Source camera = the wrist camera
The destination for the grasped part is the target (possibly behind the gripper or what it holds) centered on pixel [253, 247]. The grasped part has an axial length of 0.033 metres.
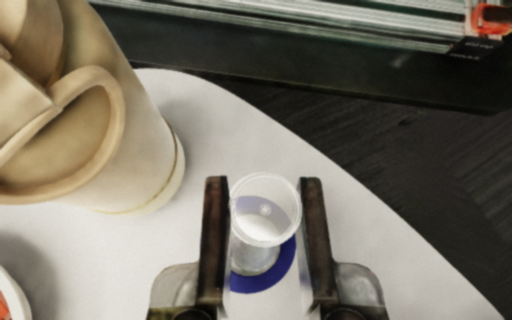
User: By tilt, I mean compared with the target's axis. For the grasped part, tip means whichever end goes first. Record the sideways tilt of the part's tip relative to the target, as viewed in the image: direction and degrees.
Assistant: Right, 3°
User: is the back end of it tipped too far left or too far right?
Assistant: left
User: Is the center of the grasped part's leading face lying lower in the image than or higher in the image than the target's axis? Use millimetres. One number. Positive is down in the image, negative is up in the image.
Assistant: -14.2
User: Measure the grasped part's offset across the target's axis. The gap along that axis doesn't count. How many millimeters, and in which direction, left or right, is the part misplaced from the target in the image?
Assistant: 2.9 mm, right
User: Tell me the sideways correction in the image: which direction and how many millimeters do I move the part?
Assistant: Left, 2.9 mm
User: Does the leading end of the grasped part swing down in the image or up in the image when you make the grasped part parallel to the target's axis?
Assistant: Down
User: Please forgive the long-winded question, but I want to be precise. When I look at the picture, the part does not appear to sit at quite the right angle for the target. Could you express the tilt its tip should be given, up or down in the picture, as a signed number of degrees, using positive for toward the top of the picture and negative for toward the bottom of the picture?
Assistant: -4°
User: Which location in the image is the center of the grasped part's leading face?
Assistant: (262, 208)
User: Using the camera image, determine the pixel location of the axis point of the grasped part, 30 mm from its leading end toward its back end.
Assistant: (264, 209)
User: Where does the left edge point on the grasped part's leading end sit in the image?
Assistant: (225, 208)
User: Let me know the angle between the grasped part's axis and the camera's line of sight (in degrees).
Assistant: 2°
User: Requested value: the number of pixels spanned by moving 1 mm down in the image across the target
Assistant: 2.8
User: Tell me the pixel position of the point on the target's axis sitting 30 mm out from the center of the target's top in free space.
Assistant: (259, 251)
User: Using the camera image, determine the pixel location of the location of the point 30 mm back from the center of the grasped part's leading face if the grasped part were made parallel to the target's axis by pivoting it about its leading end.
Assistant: (270, 201)
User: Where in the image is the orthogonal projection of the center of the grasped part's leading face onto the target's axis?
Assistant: (254, 247)
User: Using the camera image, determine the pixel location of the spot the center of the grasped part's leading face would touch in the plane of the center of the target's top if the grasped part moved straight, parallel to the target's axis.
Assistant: (261, 209)
